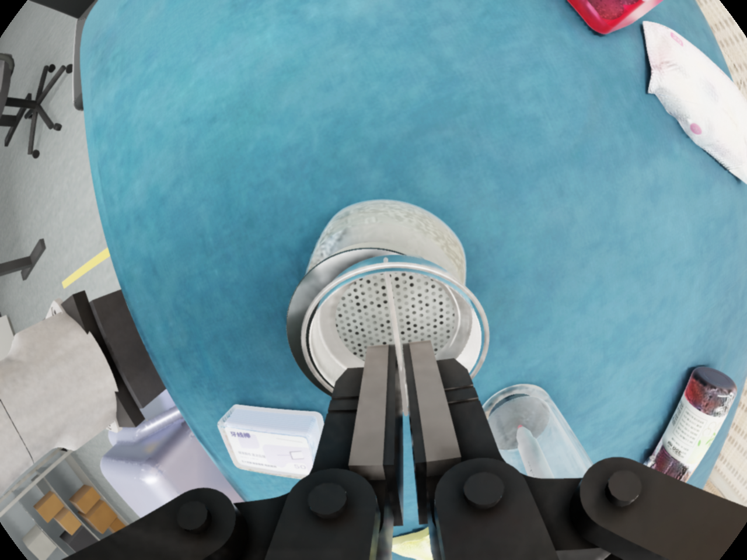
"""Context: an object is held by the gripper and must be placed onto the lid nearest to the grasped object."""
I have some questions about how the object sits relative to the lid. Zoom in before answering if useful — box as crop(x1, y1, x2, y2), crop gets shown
crop(230, 150, 600, 520)
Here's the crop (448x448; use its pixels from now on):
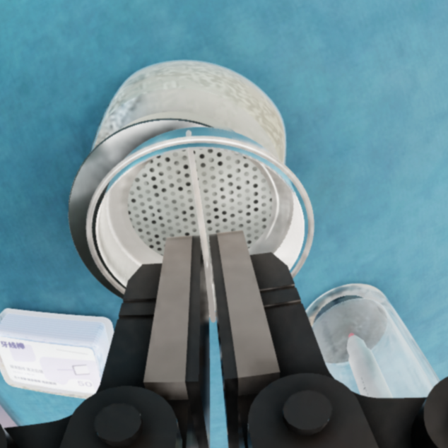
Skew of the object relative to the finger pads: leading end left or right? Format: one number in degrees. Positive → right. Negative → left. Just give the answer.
+1
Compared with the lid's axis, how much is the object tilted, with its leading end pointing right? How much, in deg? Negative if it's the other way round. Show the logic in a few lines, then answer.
Leading end at (199, 210)
10 mm back along its center line: (200, 234)
If it were straight, that would be at (198, 226)
The difference has a component of 3.5 px right
At about 4.43 px/mm, that's 3.5 / 4.43 = 0.8 mm
Its tail end leans asin(0.8 / 10) = 5° that way, so its leading end points left
So: -5
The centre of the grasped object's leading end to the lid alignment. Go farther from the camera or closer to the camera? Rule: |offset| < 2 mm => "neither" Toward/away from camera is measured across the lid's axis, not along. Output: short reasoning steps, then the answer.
Leading end at (199, 210), lid at (170, 227)
Gap along the axis ≈ 12.7 mm
Pushed straight on, it lands at (201, 193)
Its miss has a component of 38.6 px closer to the camera
Scale that way ≈ 3.23 px/mm
Offset = 38.6 / 3.23 = 12.0 mm
So: Farther
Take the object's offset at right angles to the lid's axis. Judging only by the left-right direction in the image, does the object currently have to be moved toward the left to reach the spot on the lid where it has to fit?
Yes
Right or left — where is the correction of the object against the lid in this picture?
Left
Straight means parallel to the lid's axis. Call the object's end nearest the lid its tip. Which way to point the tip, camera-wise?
Away from the camera.
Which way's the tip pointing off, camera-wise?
Toward the camera.
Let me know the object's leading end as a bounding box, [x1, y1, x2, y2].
[112, 128, 287, 273]
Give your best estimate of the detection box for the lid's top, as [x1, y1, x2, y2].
[67, 118, 277, 313]
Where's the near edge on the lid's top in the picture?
(189, 119)
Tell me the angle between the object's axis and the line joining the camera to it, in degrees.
34
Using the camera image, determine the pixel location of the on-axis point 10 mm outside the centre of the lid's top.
(166, 242)
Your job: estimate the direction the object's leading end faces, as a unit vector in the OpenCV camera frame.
[0.05, -0.44, 0.90]
